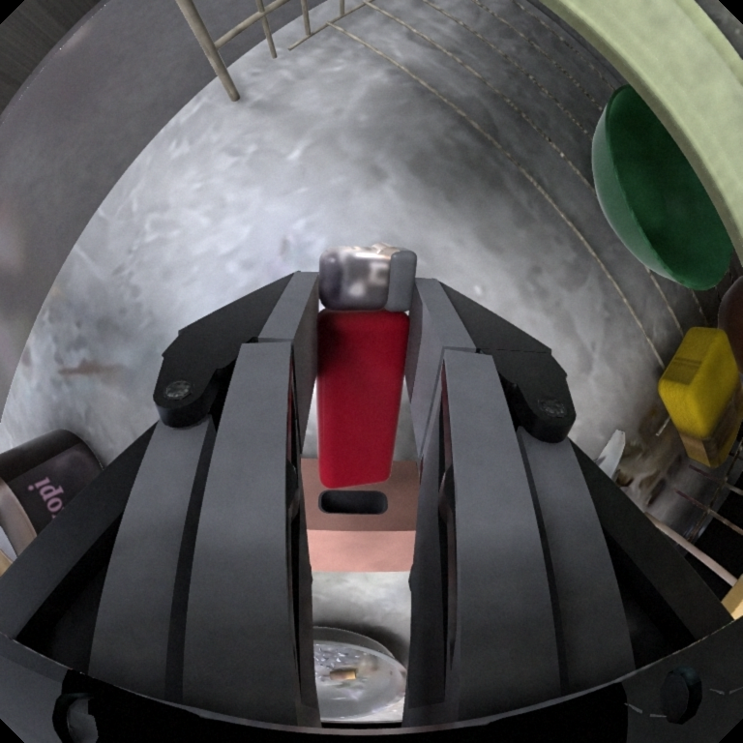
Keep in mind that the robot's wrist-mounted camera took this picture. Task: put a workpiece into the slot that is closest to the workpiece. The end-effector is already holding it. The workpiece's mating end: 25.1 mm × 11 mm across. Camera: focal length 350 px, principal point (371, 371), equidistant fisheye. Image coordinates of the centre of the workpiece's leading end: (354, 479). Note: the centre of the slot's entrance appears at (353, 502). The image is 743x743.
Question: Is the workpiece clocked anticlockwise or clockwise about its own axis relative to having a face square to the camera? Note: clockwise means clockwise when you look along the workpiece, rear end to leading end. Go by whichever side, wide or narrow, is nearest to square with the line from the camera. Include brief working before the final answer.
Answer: Across its leading end, its midline runs from (321, 482) to (385, 475)
Square to the camera, that would run from (321, 476) to (387, 481)
So it's rolled about 15° anticlockwise
Final answer: anticlockwise

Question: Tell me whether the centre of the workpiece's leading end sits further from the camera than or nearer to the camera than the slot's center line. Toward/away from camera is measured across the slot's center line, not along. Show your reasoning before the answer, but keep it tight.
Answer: Leading end at (354, 479), slot at (353, 502)
Gap along the axis ≈ 20.7 mm
Pushed straight in, it lands at (352, 514)
Its miss has a component of 12.2 px nearer to the camera
Scale that way ≈ 1.92 px/mm
Offset = 12.2 / 1.92 = 6.4 mm
Final answer: nearer

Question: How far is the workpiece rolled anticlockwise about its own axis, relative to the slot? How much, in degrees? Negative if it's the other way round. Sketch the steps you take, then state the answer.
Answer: Across its leading end, its midline runs from (321, 482) to (385, 475)
Matched to the slot, that would run from (321, 478) to (386, 479)
So it's rolled about 12° anticlockwise
Final answer: +12

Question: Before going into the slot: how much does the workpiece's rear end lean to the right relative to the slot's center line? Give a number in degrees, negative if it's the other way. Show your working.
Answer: Leading end at (354, 479)
50 mm back along its center line: (362, 350)
If it were straight, that would be at (360, 351)
The difference has a component of 1.9 px to the right
At about 3.68 px/mm, that's 1.9 / 3.68 = 0.5 mm
Its rear end leans asin(0.5 / 50) = 1° that way, so its leading end points to the left
Final answer: +1

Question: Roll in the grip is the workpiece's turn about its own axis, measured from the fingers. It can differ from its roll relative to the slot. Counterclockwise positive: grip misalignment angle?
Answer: +13°

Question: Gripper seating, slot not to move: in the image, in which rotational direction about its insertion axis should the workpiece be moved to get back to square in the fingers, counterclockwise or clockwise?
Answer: Clockwise

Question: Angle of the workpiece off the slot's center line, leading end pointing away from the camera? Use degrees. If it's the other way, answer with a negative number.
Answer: -1
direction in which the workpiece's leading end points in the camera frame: [-0.07, 0.87, 0.48]
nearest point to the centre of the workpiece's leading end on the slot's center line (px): (354, 466)
